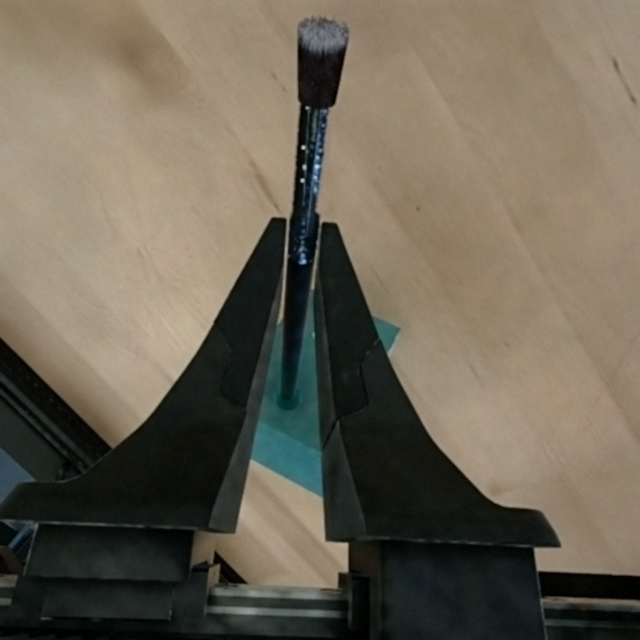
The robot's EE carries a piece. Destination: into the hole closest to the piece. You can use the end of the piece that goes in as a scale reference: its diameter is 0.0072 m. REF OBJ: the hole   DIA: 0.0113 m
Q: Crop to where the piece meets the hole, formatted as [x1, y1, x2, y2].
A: [240, 330, 340, 430]
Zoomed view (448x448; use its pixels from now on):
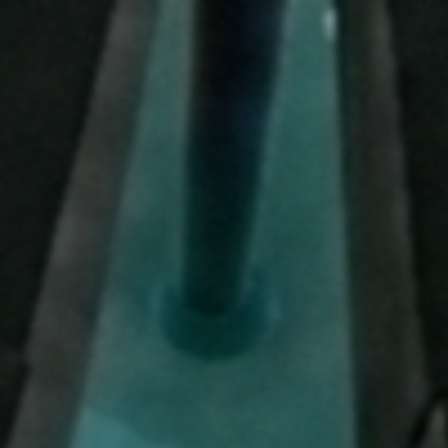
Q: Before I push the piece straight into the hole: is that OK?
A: Yes. It's lined up and straight, so guide it straight in.
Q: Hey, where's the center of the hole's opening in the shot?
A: [214, 304]
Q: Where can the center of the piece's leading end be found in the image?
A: [211, 294]
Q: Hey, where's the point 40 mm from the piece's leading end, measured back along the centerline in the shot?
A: [235, 53]
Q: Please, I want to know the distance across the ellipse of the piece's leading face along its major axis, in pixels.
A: 71 px
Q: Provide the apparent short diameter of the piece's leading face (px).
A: 64 px
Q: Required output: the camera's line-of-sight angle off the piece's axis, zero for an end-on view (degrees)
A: 26°
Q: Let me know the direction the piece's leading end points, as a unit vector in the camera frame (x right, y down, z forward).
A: [-0.10, 0.58, 0.81]
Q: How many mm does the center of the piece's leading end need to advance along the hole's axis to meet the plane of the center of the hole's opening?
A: 2.6 mm
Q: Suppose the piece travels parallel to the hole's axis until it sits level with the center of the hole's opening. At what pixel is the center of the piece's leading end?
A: [210, 307]
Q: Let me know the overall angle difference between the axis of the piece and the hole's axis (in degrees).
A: 1°
